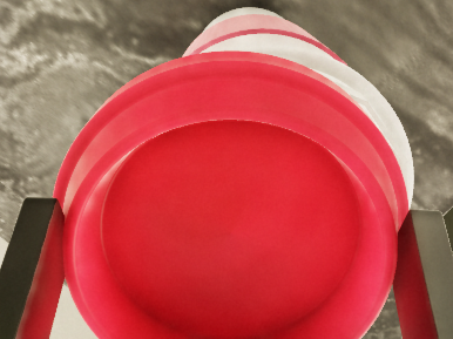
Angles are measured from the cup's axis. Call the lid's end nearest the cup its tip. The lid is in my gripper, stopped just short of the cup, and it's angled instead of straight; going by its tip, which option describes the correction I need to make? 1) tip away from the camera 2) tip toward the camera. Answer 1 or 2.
1
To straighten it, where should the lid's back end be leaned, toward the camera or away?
It should be leaned toward the camera.
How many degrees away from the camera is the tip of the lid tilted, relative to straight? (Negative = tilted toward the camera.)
-2.3°
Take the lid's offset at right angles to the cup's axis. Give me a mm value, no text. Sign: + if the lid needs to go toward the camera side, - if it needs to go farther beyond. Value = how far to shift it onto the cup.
-5
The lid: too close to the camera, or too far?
Too close
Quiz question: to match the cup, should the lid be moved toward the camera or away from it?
Away from it
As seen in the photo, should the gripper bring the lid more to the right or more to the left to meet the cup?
It should bring it more to the right.
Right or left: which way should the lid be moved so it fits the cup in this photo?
right
